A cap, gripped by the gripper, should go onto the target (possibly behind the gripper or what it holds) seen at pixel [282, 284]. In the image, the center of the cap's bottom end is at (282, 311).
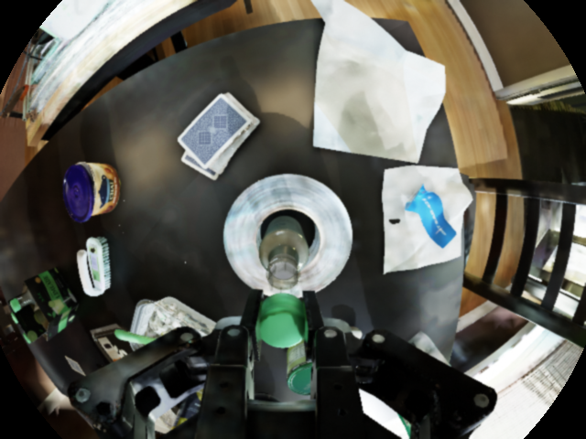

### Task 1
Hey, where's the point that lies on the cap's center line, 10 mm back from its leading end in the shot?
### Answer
(282, 321)
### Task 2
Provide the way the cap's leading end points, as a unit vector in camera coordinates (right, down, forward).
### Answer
[-0.04, -0.17, 0.98]
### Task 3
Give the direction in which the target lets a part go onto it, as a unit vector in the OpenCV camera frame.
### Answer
[-0.03, -0.16, 0.99]
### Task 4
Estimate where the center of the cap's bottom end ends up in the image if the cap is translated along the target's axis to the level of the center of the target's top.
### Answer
(283, 291)
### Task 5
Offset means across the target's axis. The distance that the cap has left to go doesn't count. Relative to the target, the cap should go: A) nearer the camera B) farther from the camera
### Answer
A
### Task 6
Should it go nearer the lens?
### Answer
Yes
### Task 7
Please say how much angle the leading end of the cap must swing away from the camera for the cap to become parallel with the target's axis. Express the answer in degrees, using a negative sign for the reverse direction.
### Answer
+1
